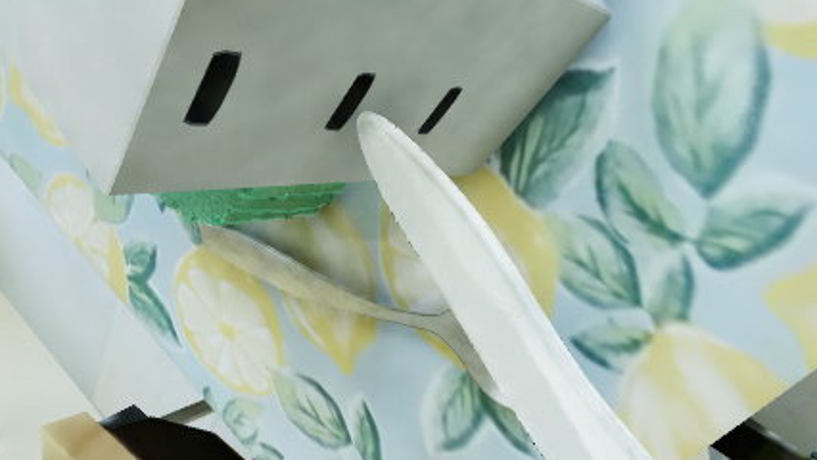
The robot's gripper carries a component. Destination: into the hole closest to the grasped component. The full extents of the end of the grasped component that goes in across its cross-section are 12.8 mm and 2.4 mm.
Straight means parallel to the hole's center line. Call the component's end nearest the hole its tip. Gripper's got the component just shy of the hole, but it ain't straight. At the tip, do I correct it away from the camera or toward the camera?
Toward
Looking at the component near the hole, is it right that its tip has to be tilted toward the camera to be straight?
Yes
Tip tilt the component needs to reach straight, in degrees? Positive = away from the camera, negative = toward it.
-20°
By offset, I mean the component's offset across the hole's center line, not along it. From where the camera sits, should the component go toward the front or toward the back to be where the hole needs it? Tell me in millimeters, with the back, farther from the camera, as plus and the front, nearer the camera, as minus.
+1.5 mm
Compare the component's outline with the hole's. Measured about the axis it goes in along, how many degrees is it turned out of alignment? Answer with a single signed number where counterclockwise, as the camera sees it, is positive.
-7 degrees
